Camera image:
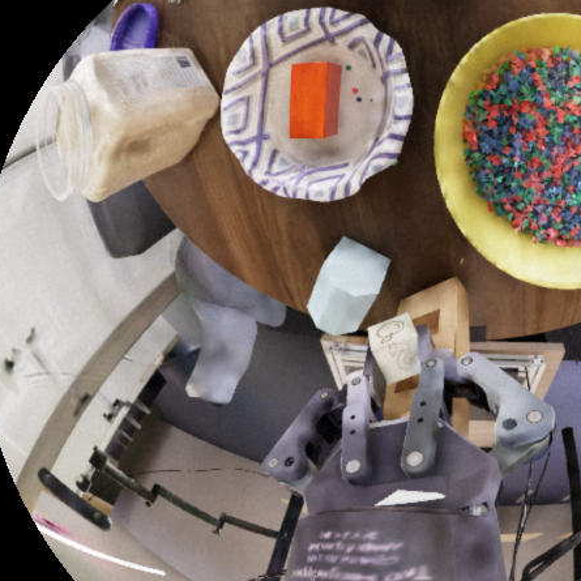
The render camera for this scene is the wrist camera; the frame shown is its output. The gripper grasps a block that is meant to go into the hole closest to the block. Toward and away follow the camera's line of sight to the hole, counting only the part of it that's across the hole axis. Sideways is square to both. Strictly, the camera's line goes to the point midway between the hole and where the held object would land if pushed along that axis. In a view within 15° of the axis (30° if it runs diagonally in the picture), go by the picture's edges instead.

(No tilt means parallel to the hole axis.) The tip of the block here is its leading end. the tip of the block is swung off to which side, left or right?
left
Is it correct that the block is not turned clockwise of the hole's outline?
Yes
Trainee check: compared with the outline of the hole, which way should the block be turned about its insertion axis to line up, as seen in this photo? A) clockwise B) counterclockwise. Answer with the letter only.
A
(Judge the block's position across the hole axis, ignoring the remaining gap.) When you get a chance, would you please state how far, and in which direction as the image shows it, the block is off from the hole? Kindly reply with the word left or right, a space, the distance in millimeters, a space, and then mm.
left 2.2 mm
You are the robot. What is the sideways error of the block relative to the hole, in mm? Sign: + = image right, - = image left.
-2.2 mm
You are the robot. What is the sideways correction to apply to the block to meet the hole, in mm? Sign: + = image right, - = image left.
+2.2 mm
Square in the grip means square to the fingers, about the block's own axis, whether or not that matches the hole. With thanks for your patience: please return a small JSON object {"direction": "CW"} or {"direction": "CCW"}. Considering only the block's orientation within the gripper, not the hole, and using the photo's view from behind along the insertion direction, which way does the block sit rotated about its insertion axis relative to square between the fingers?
{"direction": "CCW"}
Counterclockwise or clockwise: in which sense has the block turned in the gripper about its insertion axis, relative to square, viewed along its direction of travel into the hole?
Counterclockwise
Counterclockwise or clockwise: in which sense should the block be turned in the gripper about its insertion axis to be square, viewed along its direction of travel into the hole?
Clockwise
